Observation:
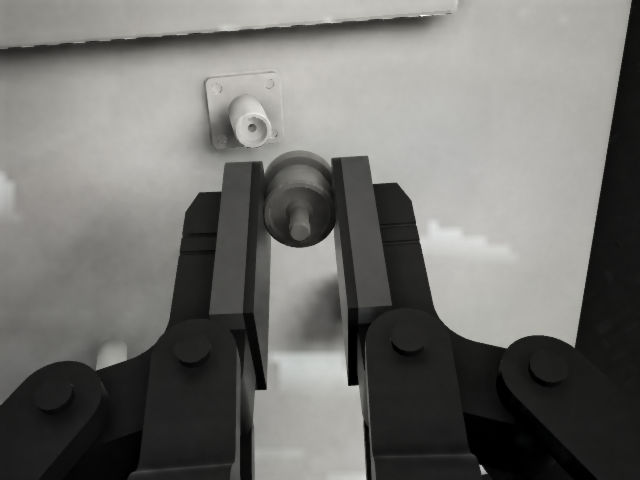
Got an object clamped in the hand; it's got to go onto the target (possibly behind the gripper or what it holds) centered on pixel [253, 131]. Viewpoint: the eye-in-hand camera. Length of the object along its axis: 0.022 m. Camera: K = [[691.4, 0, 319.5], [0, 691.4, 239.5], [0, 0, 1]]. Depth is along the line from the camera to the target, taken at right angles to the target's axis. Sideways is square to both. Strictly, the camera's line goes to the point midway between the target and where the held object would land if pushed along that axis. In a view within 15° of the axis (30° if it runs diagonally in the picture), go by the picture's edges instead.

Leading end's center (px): (299, 184)
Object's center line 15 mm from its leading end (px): (299, 215)
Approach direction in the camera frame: [-0.21, -0.45, 0.87]
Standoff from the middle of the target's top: 20.1 mm
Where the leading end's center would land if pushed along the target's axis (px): (283, 151)
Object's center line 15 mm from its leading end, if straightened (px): (314, 215)

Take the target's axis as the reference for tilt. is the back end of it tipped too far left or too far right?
left

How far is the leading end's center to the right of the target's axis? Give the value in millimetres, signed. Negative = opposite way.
4.2

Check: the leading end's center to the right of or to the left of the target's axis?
Right

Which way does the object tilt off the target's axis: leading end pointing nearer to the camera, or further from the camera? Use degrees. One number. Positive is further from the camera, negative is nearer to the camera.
4

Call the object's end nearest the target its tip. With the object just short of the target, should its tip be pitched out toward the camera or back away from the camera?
Out toward the camera

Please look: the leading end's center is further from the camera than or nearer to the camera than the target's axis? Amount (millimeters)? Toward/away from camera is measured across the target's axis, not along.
Further, 7.1 mm

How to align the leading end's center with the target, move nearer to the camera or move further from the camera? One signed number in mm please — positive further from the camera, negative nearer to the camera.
-7.1
